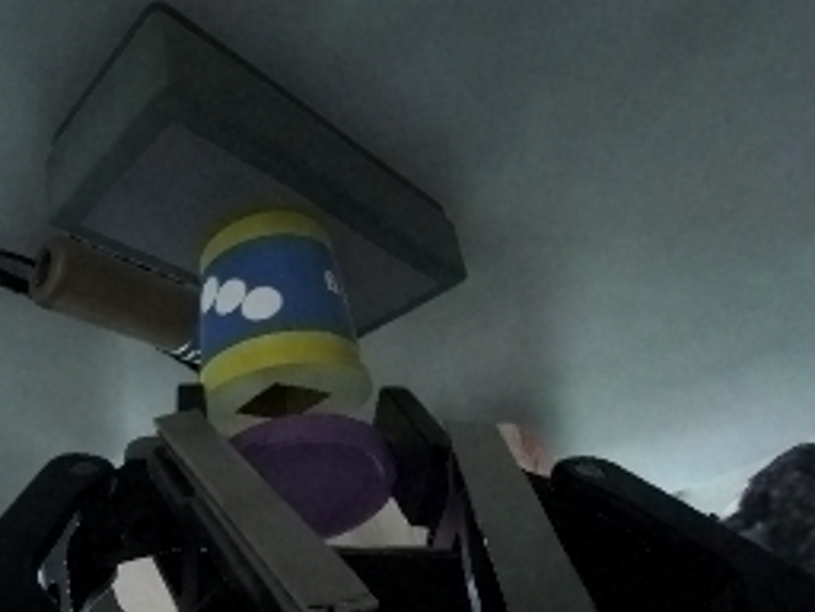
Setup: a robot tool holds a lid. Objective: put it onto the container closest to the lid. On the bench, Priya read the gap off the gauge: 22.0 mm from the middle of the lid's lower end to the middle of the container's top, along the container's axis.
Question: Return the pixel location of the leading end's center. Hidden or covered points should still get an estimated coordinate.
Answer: (293, 479)
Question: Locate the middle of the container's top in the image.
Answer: (282, 404)
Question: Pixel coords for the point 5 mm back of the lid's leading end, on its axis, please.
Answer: (296, 494)
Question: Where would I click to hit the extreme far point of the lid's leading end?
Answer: (301, 529)
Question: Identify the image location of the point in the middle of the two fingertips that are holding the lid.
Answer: (285, 414)
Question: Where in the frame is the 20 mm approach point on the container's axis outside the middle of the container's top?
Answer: (291, 473)
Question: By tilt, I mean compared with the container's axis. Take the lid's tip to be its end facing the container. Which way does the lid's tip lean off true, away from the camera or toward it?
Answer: Away
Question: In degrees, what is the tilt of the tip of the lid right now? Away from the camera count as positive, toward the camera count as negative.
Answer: +19°
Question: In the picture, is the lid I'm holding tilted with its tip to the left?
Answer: Yes
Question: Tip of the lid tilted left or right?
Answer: Left
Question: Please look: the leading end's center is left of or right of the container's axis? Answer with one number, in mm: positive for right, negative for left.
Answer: 0
